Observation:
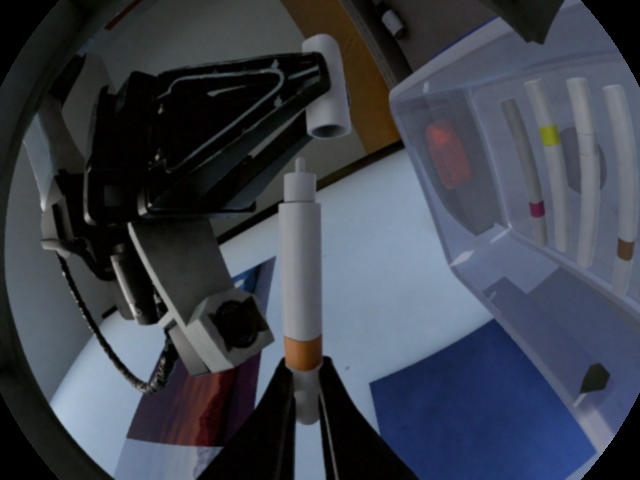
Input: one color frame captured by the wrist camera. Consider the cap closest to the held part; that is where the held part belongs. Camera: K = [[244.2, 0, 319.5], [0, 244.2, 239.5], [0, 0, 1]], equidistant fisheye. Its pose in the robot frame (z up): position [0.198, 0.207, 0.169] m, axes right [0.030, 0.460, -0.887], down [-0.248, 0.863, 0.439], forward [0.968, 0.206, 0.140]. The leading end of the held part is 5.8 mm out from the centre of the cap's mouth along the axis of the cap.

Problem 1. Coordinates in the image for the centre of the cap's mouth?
(329, 131)
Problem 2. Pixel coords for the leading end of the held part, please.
(300, 157)
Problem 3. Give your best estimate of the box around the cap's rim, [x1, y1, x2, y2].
[311, 124, 347, 137]
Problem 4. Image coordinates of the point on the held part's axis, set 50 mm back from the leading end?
(302, 305)
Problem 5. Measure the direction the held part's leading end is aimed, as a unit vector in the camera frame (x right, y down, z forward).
[-0.01, -1.00, -0.08]
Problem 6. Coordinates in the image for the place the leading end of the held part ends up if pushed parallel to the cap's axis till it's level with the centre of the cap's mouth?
(298, 140)
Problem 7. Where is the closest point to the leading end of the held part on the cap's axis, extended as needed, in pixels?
(331, 149)
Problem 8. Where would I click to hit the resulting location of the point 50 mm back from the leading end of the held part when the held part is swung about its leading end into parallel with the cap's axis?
(312, 306)
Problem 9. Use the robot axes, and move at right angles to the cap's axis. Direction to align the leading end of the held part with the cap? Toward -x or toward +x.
-x
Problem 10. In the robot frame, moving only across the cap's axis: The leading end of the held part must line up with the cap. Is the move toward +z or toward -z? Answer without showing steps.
-z
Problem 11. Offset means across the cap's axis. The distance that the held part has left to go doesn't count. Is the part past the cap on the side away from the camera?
Yes
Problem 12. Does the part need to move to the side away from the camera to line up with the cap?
No
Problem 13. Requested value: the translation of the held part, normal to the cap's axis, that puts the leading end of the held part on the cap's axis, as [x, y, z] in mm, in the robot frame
[-5.8, 3.0, -9.9]
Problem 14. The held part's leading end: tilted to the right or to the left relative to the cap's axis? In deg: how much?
right, 4°
